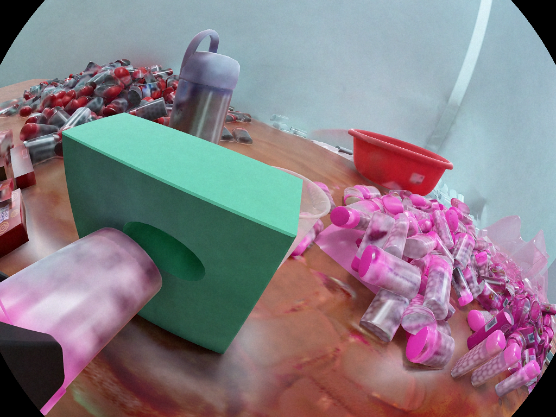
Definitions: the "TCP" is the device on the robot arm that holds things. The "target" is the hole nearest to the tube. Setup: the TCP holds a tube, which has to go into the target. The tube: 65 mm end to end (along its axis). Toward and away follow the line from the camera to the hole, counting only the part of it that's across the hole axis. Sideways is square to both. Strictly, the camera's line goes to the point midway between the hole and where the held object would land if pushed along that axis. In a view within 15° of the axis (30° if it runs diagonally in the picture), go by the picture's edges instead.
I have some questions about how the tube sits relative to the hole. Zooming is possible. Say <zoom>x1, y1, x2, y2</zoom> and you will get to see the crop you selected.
<zoom>0, 120, 260, 380</zoom>
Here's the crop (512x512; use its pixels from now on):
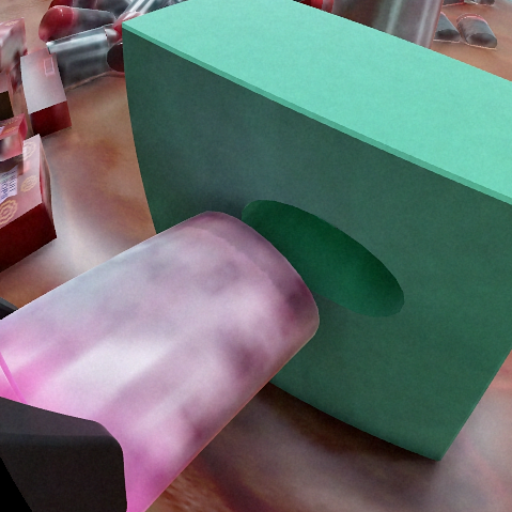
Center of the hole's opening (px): x=315, y=258
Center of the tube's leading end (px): x=252, y=267
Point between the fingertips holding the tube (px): x=56, y=400
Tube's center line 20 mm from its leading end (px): x=176, y=320
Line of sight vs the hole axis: 56°
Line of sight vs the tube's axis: 58°
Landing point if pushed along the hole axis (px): x=266, y=251
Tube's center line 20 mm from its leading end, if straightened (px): x=189, y=342

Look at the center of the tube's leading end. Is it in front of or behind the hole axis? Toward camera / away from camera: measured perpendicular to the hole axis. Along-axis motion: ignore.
Behind

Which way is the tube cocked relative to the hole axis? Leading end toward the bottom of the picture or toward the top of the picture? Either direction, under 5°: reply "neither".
Down

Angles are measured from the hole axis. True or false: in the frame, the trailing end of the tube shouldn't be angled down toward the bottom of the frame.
False
